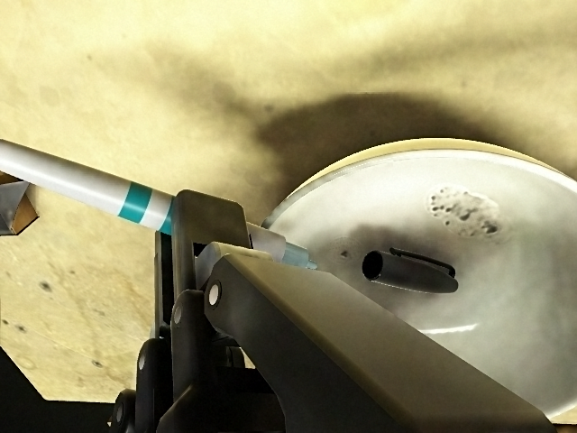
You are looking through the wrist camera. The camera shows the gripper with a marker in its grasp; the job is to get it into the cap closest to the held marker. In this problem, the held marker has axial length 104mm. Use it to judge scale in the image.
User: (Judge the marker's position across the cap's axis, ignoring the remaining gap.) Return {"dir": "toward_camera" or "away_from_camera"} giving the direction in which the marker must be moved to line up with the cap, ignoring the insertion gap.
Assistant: {"dir": "away_from_camera"}
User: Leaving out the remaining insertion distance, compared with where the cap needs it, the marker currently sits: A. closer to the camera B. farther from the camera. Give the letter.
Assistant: A
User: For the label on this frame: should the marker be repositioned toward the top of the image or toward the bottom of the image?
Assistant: Top
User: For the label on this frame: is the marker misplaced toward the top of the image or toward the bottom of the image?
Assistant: Bottom
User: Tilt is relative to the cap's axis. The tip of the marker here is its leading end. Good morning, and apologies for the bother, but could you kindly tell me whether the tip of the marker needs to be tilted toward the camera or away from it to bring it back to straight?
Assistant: Away
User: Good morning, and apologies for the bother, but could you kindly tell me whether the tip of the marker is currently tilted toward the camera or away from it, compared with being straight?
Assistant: Toward
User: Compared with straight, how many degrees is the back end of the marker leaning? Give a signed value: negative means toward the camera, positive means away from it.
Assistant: +5.9°
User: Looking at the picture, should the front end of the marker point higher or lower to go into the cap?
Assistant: higher
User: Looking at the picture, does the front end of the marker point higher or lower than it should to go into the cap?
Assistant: lower
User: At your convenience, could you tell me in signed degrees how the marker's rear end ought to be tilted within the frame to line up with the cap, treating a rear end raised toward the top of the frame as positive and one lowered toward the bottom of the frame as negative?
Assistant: -5.4°
